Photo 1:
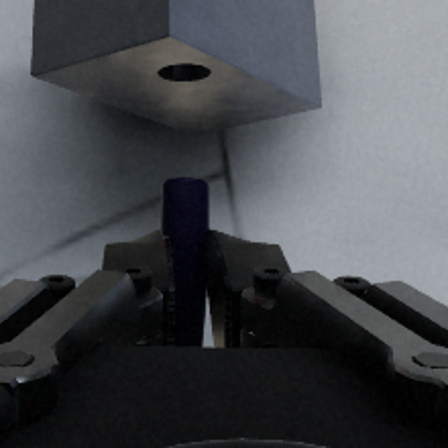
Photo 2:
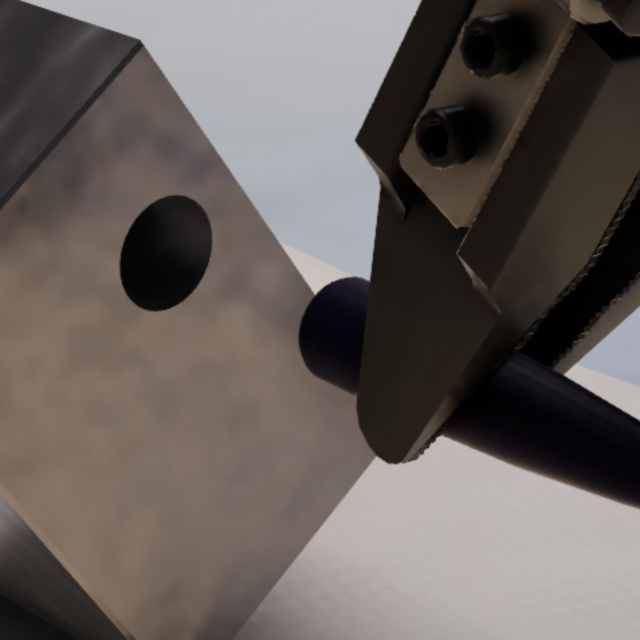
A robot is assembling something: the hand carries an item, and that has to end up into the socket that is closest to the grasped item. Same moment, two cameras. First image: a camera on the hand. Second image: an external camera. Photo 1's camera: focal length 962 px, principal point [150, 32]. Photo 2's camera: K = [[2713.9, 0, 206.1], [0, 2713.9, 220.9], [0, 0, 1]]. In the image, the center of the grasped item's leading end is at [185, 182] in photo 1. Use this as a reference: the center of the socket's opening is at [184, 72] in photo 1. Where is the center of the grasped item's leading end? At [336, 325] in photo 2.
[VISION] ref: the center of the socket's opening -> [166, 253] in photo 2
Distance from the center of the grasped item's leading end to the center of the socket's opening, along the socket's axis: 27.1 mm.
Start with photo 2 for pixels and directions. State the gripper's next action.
It's lined up and straight, so push it straight in.
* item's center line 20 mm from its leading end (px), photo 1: [184, 269]
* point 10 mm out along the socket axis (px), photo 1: [185, 112]
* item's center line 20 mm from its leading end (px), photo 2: [473, 390]
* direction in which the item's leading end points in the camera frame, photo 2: [-0.63, -0.28, 0.73]
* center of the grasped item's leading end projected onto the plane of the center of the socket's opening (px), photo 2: [165, 255]
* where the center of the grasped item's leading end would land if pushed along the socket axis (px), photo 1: [183, 73]

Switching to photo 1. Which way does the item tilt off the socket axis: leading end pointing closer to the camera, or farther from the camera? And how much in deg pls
1° closer

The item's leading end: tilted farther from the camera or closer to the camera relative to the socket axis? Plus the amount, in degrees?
1° closer
